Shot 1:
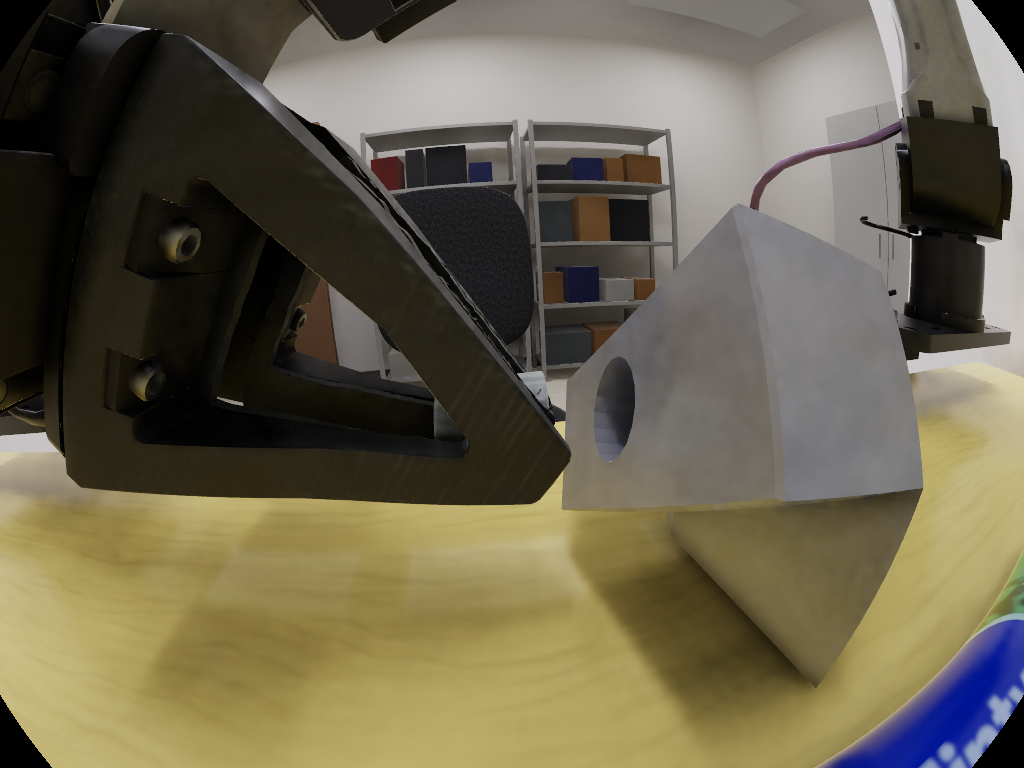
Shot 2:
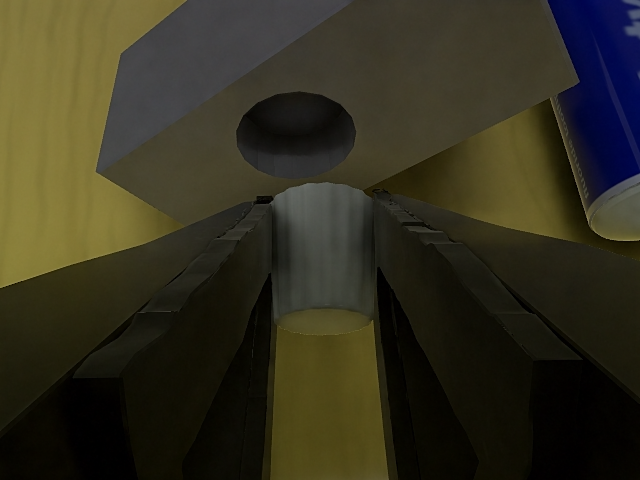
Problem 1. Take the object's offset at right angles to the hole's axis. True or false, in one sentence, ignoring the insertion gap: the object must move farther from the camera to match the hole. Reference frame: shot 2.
False, it must not move farther from the camera.
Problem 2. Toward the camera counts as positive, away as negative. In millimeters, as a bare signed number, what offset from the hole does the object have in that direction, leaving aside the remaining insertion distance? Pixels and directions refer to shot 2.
-2.2
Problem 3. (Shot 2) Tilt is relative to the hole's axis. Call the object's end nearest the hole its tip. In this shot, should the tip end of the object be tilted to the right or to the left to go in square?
It should be tilted to the left.
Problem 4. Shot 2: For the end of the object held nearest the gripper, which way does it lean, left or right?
left
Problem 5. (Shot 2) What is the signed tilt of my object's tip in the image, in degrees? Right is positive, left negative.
4°
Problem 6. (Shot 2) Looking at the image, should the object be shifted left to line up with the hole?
Yes
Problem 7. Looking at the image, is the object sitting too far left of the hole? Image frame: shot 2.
No
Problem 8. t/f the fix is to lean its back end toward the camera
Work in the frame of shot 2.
true
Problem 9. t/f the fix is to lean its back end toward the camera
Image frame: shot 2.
true
